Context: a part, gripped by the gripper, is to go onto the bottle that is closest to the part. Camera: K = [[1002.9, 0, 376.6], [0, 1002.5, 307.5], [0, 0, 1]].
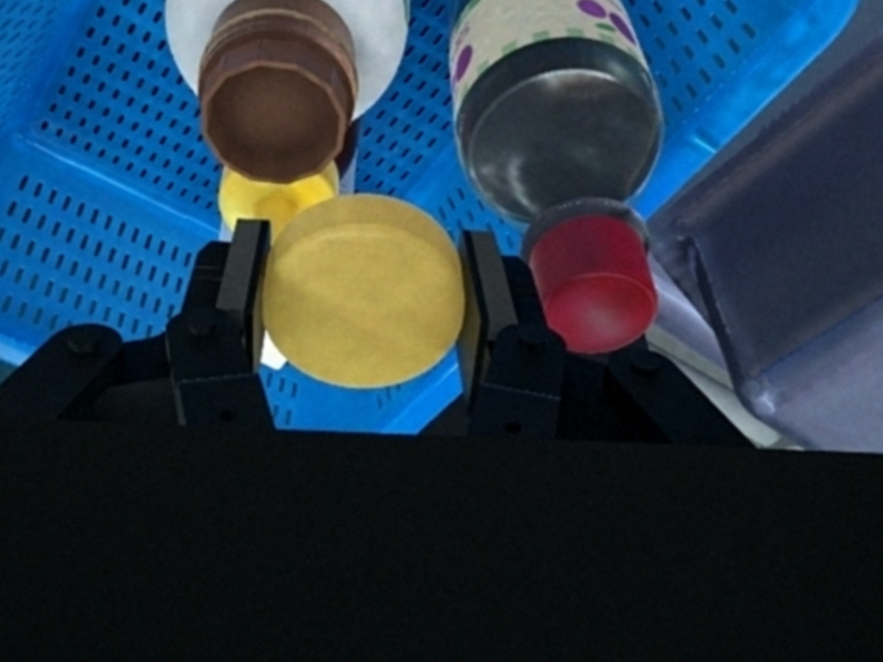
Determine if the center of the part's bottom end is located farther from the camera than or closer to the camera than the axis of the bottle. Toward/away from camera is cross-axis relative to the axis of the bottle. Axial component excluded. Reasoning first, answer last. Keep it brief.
Leading end at x=363, y=275, bottle at x=273, y=125
Gap along the axis ≈ 45.1 mm
Pushed straight on, it lands at x=365, y=149
Its miss has a component of 16.1 px farther from the camera
Scale that way ≈ 3.52 px/mm
Offset = 16.1 / 3.52 = 4.6 mm
=> Farther
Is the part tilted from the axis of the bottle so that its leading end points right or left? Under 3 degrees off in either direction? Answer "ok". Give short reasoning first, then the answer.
Leading end at x=363, y=275
10 mm back along its center line: x=363, y=303
If it were straight, that would be at x=363, y=308
The difference has a component of 0.5 px left
At about 4.99 px/mm, that's 0.5 / 4.99 = 0.1 mm
Its back end leans asin(0.1 / 10) = 1° that way, so its leading end points right
=> ok
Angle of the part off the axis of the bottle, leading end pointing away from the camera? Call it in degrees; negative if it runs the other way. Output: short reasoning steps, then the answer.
Leading end at x=363, y=275
10 mm back along its center line: x=363, y=303
If it were straight, that would be at x=363, y=308
The difference has a component of 4.3 px closer to the camera
At about 3.62 px/mm, that's 4.3 / 3.62 = 1.2 mm
Its back end leans asin(1.2 / 10) = 7° that way, so its leading end points farther from the camera
=> 7
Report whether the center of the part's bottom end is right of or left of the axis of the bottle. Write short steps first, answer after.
Leading end at x=363, y=275, bottle at x=273, y=125
Gap along the axis ≈ 45.1 mm
Pushed straight on, it lands at x=365, y=149
Its miss has a component of 94.4 px right
Scale that way ≈ 4.22 px/mm
Offset = 94.4 / 4.22 = 22.4 mm
=> Right
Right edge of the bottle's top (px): x=346, y=131
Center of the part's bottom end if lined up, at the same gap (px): x=255, y=249
